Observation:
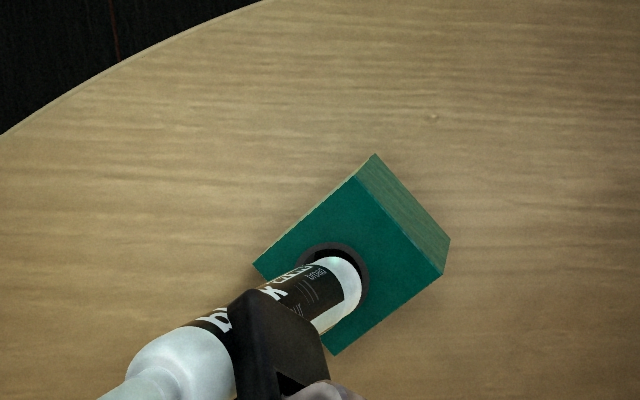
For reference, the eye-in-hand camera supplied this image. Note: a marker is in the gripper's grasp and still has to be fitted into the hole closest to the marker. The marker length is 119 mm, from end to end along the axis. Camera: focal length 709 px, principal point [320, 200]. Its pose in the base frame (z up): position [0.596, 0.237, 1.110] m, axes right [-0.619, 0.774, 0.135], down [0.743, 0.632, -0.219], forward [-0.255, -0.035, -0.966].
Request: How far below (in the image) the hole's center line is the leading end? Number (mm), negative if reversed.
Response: -1.5
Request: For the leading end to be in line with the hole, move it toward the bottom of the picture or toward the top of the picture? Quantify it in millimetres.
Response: 1.5 mm down
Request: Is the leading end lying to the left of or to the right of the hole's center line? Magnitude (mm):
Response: 2.9 mm right
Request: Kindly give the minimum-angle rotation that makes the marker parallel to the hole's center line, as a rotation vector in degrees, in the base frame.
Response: [-8, 4, 6]
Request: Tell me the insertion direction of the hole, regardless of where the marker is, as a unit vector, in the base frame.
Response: [-0.56, 0.00, -0.83]
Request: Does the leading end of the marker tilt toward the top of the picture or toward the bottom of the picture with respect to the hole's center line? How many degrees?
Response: 9° down
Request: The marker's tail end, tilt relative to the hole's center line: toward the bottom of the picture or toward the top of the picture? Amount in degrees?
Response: 9° up
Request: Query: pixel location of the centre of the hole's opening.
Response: [329, 279]
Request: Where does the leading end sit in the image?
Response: [331, 286]
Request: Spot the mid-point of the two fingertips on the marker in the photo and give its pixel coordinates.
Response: [234, 341]
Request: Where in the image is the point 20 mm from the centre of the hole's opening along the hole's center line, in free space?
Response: [313, 303]
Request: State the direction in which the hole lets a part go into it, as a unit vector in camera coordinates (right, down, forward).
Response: [0.24, -0.24, 0.94]
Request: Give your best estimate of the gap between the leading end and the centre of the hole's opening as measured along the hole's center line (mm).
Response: 9.8
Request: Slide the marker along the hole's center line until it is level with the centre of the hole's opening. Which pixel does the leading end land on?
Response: [338, 275]
